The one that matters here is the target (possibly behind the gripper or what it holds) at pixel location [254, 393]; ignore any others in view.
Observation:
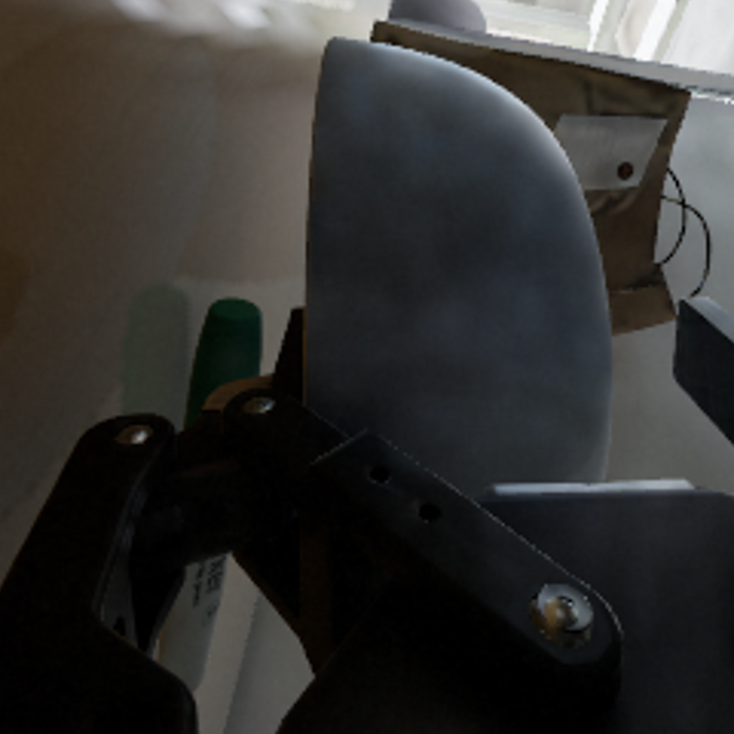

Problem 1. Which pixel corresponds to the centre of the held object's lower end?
(336, 323)
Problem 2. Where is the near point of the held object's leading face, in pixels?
(301, 287)
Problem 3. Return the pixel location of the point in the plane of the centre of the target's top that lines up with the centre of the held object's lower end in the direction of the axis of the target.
(272, 311)
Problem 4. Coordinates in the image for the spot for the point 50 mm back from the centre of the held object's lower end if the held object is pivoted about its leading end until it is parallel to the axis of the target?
(495, 352)
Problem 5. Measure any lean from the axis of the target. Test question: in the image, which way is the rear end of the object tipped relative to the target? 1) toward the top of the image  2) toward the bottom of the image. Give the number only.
1
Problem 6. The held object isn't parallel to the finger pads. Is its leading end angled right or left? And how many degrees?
left, 89 degrees
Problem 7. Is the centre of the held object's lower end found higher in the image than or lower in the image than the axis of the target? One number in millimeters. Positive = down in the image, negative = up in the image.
-24.1
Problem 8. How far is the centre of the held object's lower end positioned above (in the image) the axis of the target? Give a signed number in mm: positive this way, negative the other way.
24.1
